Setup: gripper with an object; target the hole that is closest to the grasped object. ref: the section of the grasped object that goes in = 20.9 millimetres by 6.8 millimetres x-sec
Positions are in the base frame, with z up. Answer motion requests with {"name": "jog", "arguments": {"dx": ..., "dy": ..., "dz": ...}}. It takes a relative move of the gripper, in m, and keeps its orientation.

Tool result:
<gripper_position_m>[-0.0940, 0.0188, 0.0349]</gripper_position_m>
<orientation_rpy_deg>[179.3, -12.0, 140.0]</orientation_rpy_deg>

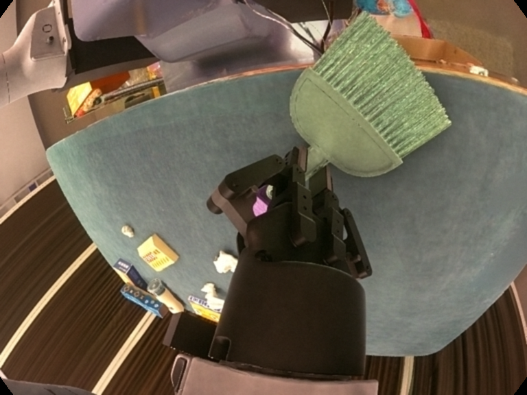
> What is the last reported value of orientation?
[179.3, -12.0, 140.0]
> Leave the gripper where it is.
{"name": "jog", "arguments": {"dx": 0.0000, "dy": 0.0000, "dz": 0.0000}}
